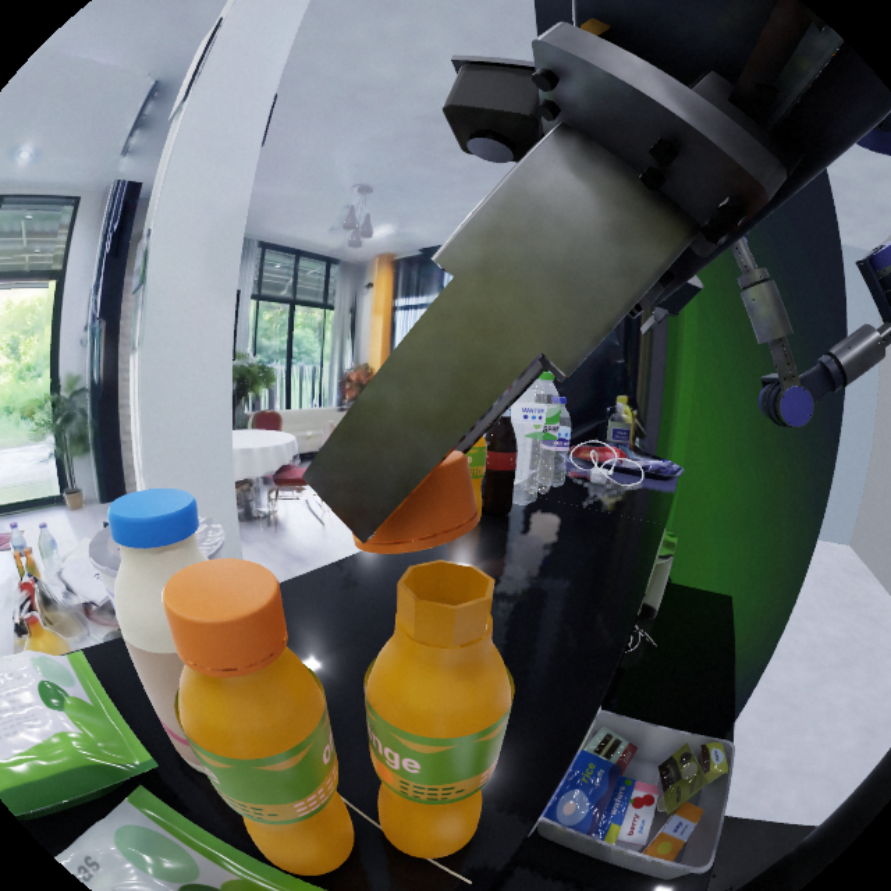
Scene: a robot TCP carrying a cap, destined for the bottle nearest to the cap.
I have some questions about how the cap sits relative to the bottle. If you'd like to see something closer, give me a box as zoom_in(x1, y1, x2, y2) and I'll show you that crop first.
zoom_in(260, 410, 550, 700)
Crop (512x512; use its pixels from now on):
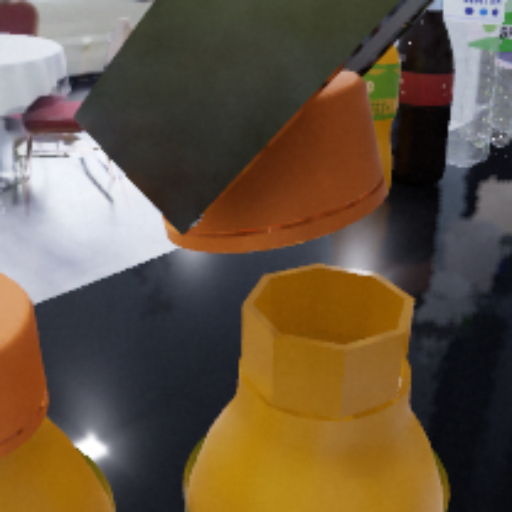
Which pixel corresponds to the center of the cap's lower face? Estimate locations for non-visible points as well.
[276, 212]
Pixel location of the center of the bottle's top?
[330, 302]
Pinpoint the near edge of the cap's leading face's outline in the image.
[265, 253]
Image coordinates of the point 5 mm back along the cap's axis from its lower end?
[269, 179]
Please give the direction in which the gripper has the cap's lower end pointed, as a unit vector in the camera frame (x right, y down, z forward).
[0.18, 0.98, 0.09]
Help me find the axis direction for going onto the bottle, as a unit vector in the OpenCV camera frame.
[-0.06, 0.98, 0.18]
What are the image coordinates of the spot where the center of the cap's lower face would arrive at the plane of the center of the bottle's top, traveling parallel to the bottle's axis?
[273, 305]
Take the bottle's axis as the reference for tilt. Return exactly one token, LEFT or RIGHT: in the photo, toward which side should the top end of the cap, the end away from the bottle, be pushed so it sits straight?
RIGHT
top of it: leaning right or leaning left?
left
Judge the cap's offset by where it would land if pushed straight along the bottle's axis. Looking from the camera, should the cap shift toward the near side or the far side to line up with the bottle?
Far side
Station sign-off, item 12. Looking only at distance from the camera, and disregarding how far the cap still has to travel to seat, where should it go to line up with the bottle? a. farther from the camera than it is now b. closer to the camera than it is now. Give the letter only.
a
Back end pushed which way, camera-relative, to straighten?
Toward the camera.
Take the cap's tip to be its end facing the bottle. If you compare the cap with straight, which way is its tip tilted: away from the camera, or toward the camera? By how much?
Toward the camera, 4.9 degrees
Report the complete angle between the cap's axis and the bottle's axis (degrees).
14.7 deg
